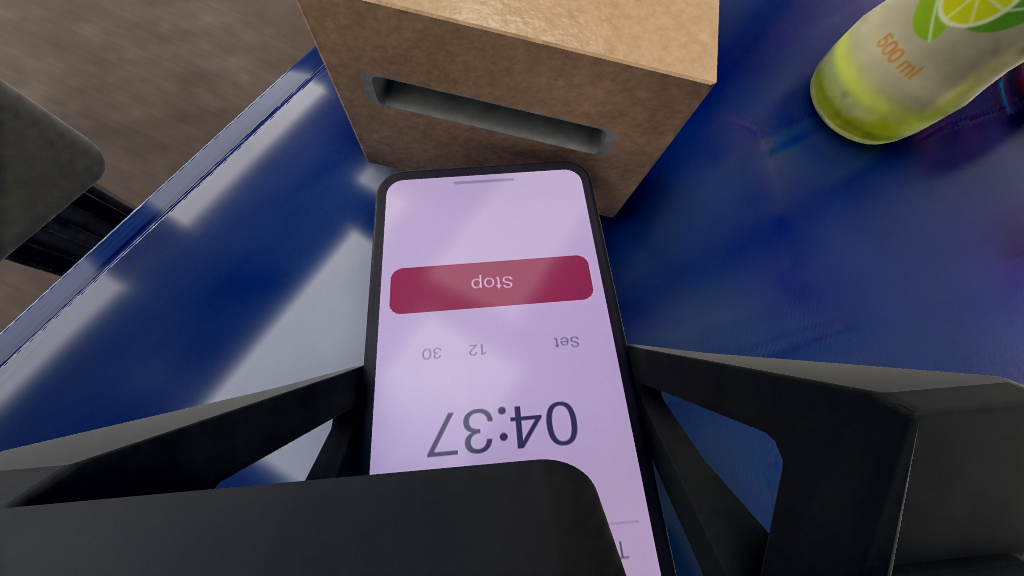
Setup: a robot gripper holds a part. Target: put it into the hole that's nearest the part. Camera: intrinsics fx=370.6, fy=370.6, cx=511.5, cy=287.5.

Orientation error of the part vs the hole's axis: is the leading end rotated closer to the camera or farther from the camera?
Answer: farther
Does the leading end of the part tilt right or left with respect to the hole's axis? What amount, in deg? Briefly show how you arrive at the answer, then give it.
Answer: Leading end at (484, 171)
50 mm back along its center line: (492, 291)
If it were straight, that would be at (452, 294)
The difference has a component of 37.0 px right
At about 3.0 px/mm, that's 37.0 / 3.0 = 12.3 mm
Its tail end leans asin(12.3 / 50) = 14° that way, so its leading end points left
Answer: left, 14°
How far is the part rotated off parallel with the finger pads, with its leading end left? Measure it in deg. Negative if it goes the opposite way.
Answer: 0
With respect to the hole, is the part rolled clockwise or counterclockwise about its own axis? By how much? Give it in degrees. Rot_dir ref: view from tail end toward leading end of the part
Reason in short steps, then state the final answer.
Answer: Across its leading end, its midline runs from (392, 177) to (573, 165)
Matched to the hole, that would run from (390, 171) to (571, 171)
So it's rolled about 6° counterclockwise
Answer: counterclockwise, 6°
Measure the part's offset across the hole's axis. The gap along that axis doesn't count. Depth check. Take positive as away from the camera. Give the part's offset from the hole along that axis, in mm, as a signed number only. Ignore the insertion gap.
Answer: +14.3
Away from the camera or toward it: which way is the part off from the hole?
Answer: away
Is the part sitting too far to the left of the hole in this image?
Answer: No
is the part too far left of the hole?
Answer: no
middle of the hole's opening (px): (489, 117)
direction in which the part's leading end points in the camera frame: [-0.09, -0.91, 0.40]
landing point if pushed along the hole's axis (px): (490, 144)
